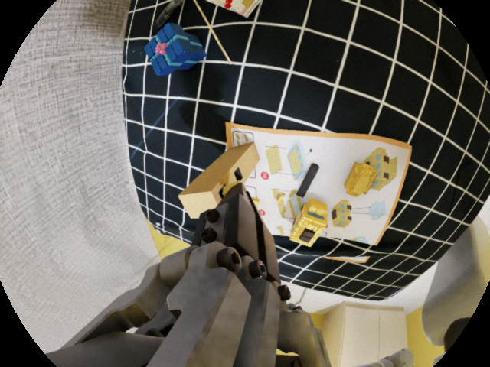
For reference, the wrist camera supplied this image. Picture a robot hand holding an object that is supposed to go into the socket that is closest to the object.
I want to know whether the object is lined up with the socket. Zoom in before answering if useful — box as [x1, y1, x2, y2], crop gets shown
[180, 150, 280, 250]
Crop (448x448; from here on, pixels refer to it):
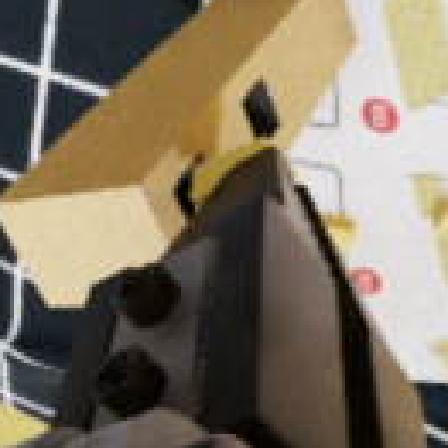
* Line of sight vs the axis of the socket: 57°
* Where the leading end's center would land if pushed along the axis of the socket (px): [188, 205]
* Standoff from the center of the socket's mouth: 3.2 mm
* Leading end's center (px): [207, 202]
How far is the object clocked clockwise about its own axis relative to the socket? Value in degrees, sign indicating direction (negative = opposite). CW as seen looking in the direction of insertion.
-16
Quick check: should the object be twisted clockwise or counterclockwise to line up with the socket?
clockwise
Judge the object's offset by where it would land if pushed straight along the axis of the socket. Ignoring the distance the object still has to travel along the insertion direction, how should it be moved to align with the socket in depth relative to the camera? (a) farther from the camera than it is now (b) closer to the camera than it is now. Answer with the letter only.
a
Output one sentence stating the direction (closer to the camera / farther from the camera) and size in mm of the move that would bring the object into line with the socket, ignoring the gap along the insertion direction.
Move it 3.1 mm farther from the camera.
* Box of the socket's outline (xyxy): [173, 155, 223, 242]
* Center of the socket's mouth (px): [199, 198]
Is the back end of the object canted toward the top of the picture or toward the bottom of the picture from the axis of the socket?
Up
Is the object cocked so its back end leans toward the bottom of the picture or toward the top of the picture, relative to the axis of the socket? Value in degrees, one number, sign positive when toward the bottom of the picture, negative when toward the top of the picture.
-14
